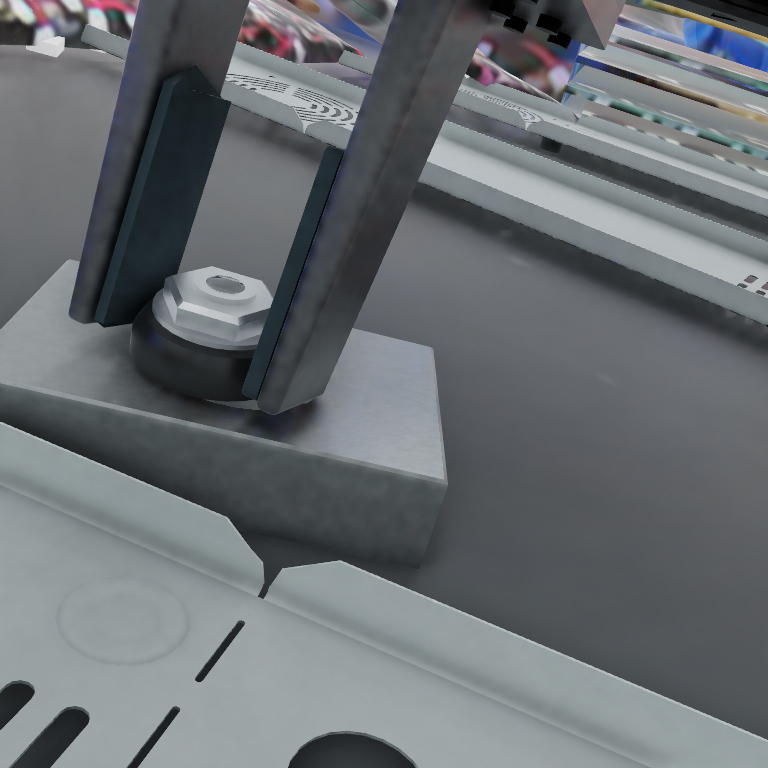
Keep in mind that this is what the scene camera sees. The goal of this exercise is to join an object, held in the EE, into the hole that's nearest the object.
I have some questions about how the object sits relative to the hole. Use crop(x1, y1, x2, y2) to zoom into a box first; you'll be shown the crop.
crop(0, 150, 410, 560)
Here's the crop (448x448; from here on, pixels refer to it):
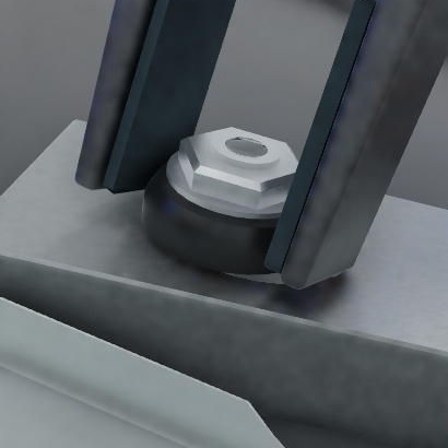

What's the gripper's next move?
Tilt the object's back end 4 deg away from the viewer, pivoting on its leading end. Move the object 4.9 mm to the right and 2.9 mm away from the viewer. Then guide it straight in.

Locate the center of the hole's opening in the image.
[259, 234]

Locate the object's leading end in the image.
[231, 226]

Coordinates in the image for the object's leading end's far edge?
[240, 186]

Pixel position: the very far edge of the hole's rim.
[266, 196]

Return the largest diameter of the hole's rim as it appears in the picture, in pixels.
195

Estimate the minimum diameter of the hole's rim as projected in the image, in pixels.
85

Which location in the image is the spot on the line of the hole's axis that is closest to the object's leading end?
[261, 224]

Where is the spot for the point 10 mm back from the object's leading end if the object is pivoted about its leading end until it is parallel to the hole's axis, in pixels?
[242, 172]

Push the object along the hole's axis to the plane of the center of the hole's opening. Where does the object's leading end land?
[229, 236]

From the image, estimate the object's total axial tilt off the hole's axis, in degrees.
4
